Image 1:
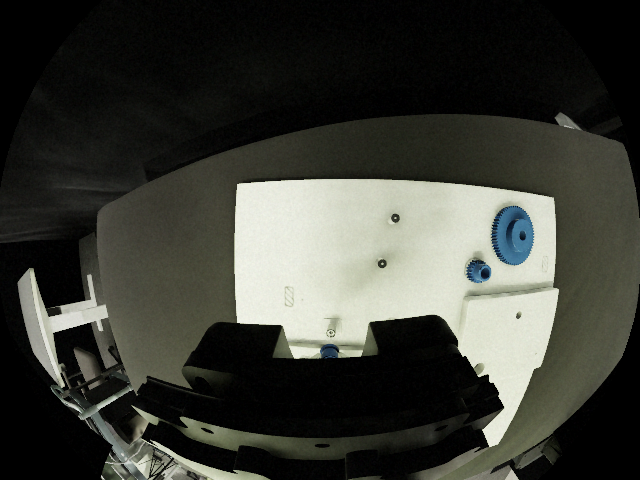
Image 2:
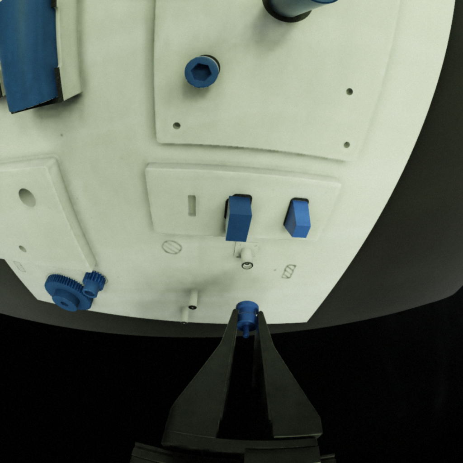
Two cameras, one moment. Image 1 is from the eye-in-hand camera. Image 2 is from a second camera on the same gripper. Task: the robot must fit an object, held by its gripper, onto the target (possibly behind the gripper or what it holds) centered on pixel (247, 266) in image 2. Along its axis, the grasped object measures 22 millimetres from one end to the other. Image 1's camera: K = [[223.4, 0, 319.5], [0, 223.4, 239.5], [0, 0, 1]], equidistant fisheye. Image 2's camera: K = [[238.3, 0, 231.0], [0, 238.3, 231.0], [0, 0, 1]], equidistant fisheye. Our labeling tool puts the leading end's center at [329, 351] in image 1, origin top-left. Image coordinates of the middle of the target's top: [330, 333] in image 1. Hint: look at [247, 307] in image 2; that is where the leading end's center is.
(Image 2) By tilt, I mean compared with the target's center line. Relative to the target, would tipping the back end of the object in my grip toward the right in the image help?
Yes

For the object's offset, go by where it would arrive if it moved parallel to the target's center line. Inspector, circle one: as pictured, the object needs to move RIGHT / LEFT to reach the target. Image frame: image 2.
Right

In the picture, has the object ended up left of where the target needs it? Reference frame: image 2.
Yes

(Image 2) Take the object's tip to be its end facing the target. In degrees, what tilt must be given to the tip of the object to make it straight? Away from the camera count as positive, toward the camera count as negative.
-9°
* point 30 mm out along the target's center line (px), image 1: [327, 348]
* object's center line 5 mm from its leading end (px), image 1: [329, 354]
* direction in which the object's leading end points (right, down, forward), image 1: [0.02, -0.13, 0.99]
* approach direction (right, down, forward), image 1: [0.13, 0.01, 0.99]
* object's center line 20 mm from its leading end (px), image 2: [245, 333]
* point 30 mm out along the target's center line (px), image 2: [250, 302]
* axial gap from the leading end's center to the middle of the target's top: 33.5 mm
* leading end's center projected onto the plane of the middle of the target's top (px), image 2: [244, 265]
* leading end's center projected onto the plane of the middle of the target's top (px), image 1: [333, 333]
